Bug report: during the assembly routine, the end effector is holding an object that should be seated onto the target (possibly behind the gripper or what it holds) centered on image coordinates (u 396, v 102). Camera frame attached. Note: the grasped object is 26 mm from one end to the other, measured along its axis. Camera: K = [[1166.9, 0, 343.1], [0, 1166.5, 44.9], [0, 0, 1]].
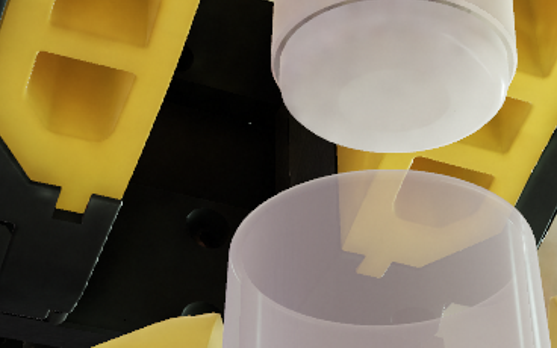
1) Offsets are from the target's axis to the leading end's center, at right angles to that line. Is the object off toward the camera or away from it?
away
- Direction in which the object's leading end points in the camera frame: [-0.01, -0.75, 0.66]
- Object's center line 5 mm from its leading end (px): [384, 309]
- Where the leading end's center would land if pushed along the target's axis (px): [378, 114]

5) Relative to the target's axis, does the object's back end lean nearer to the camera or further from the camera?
Nearer

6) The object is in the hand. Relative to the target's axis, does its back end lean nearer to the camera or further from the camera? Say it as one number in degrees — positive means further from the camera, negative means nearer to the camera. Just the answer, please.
-4.5
